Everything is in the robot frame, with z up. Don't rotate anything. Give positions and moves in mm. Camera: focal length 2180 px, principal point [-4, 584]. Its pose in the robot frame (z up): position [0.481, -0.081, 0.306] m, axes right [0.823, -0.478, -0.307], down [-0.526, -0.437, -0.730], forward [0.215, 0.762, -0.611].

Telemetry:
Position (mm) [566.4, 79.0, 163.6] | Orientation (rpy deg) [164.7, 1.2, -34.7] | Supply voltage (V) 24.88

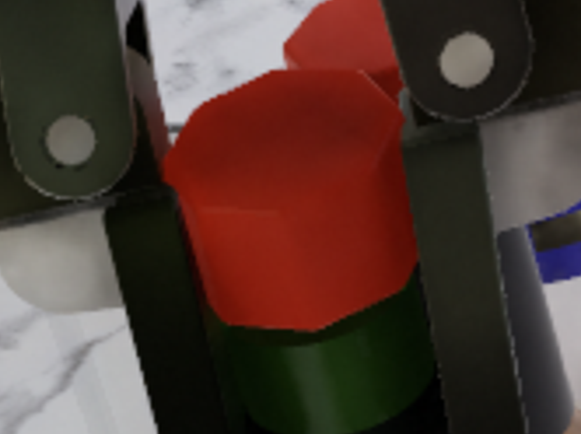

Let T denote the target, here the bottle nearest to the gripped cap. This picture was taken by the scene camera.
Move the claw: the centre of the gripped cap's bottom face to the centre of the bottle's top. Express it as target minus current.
[-0.4, 0.5, -4.4]
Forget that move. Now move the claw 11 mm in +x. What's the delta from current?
[11.0, 0.0, 0.0]
